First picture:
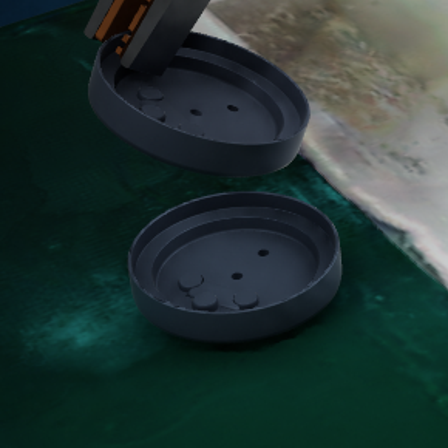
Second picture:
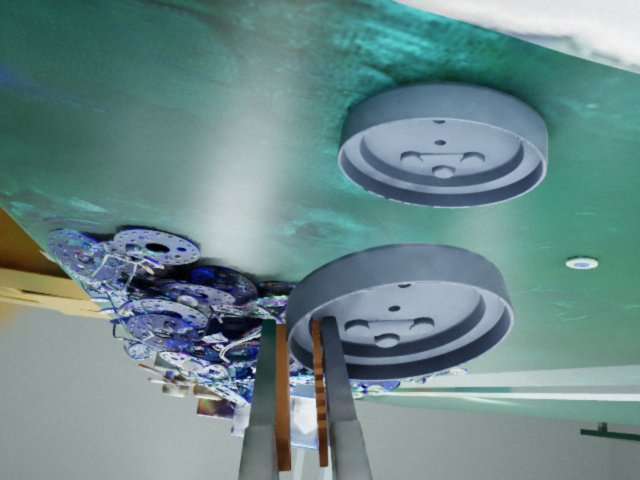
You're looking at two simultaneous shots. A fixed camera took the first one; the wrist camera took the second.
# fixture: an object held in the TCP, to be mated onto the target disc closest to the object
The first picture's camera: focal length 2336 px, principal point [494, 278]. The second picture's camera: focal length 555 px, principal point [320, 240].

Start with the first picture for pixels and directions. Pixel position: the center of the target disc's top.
[233, 249]
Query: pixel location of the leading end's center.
[193, 122]
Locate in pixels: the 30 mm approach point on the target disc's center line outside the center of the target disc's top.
[223, 166]
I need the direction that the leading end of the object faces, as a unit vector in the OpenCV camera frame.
[-0.32, 0.81, 0.49]
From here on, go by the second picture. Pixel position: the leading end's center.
[392, 298]
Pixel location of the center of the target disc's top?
[437, 170]
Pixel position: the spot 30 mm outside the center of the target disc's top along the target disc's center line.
[429, 261]
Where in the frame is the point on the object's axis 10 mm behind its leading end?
[397, 329]
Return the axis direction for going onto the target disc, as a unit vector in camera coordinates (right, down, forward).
[0.14, -0.95, 0.29]
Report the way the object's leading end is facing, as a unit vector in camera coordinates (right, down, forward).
[-0.07, -0.82, 0.57]
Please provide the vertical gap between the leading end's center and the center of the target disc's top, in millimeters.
42 mm
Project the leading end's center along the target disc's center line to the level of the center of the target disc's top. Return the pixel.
[406, 168]
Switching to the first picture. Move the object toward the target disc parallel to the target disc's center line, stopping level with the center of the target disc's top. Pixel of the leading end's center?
[208, 240]
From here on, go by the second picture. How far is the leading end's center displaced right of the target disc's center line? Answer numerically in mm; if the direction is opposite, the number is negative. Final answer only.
-10
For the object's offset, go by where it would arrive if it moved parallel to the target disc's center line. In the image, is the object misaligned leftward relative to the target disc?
Yes
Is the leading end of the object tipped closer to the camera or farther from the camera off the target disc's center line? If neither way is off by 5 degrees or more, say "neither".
farther
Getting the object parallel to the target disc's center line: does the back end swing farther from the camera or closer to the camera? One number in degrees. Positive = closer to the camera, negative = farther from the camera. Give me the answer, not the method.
-17
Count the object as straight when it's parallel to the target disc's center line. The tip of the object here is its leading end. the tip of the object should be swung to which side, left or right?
right
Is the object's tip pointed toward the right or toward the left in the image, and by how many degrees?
Toward the left, 14°
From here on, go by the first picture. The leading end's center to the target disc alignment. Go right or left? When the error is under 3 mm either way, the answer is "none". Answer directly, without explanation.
right
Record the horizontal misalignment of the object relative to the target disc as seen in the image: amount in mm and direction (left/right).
7 mm left
